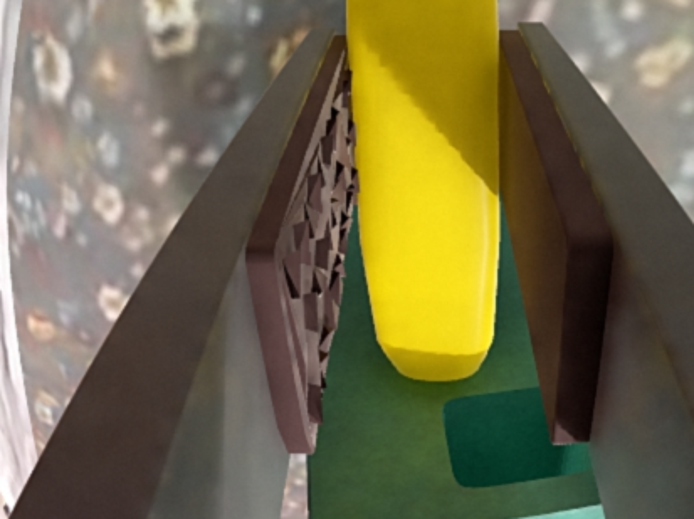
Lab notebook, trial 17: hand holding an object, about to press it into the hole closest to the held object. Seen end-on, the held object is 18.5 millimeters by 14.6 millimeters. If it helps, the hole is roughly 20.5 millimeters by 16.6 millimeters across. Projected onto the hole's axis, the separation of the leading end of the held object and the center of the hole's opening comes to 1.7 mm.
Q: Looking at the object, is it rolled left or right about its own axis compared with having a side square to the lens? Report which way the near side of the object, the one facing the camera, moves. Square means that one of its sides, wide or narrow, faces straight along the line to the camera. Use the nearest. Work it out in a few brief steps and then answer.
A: Across its leading end, its midline runs from (393, 359) to (483, 360)
Square to the camera, that would run from (392, 362) to (483, 358)
So it's rolled about 5° left
Answer: Left

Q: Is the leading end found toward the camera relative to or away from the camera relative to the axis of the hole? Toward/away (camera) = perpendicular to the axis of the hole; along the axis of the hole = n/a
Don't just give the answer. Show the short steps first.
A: Leading end at (437, 360), hole at (517, 433)
Gap along the axis ≈ 1.7 mm
Pushed straight in, it lands at (438, 368)
Its miss has a component of 64.9 px away from the camera
Scale that way ≈ 5.12 px/mm
Offset = 64.9 / 5.12 = 12.7 mm
Answer: Away

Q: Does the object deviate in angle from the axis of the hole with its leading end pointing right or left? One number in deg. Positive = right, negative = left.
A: 1

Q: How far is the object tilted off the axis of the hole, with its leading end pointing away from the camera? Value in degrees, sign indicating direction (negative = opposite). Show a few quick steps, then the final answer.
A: If it were straight, the object would be seen about 43° from end-on
It's seen about 53° from end-on
Its back end leans 53 - 43 = 10° away from the camera, so its leading end points toward the camera
Answer: -10

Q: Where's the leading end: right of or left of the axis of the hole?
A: Left

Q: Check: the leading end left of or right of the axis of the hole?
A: Left

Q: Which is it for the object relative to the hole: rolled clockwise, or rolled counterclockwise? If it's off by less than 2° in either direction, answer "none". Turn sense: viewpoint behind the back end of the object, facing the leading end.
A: Clockwise

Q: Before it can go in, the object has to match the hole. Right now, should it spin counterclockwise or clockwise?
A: counterclockwise

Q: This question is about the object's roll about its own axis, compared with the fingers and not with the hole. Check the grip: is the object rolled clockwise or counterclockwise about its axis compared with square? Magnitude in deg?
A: 5° clockwise

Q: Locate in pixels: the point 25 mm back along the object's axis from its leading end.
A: (431, 214)

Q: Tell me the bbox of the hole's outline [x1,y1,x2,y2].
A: [439, 381, 602, 491]

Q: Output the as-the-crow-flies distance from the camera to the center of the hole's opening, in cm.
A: 10.6 cm

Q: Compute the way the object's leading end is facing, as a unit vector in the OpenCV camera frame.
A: [0.01, 0.89, 0.45]

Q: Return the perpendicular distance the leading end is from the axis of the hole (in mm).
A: 17.4
